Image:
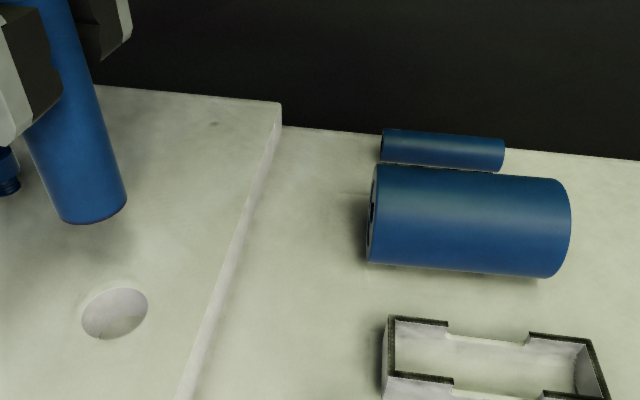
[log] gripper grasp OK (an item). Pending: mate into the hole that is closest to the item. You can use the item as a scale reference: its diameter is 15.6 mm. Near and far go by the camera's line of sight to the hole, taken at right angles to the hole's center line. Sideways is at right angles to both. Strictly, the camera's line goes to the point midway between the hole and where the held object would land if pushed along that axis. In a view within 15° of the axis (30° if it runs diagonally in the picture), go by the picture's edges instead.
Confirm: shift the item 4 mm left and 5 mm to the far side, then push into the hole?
No. That move goes the wrong way. Move the item 4 mm left and 5 mm to the near side. Then slide it straight in.

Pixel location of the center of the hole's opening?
(115, 311)

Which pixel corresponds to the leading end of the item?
(93, 204)

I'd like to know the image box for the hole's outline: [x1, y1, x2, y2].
[81, 287, 147, 338]

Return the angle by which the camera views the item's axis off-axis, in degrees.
54

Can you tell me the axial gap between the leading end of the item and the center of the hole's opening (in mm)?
33

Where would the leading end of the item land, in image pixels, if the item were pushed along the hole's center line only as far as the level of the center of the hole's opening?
(124, 291)

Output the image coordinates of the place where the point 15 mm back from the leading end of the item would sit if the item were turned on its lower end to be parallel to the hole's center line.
(74, 152)
